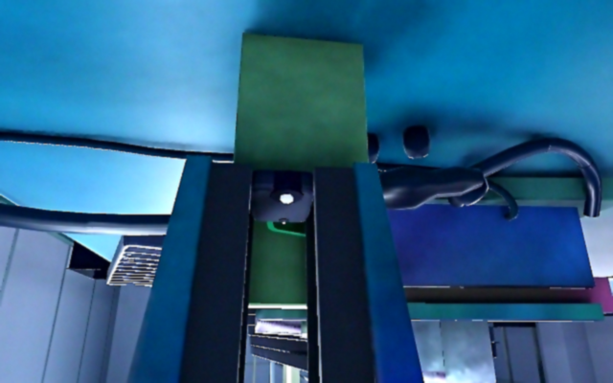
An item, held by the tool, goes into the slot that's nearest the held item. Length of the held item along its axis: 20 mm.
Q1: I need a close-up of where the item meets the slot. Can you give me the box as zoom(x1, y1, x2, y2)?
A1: zoom(140, 120, 360, 340)
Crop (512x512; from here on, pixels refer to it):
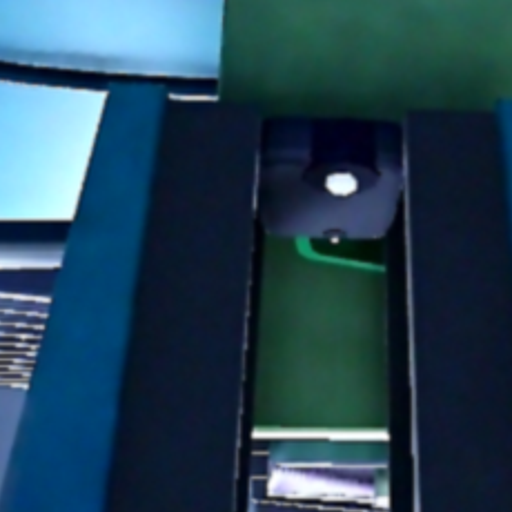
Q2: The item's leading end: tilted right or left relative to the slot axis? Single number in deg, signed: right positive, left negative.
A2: 3
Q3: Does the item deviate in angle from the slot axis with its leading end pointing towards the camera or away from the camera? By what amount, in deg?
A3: towards, 6°
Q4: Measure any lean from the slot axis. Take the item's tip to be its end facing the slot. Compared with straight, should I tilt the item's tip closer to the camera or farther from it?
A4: Farther from the camera.
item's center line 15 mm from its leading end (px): (331, 159)
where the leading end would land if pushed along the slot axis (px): (323, 230)
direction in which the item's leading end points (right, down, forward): [-0.10, 0.42, 0.90]
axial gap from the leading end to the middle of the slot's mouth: 2.6 mm
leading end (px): (324, 223)
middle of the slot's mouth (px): (381, 236)
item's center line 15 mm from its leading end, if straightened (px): (335, 177)
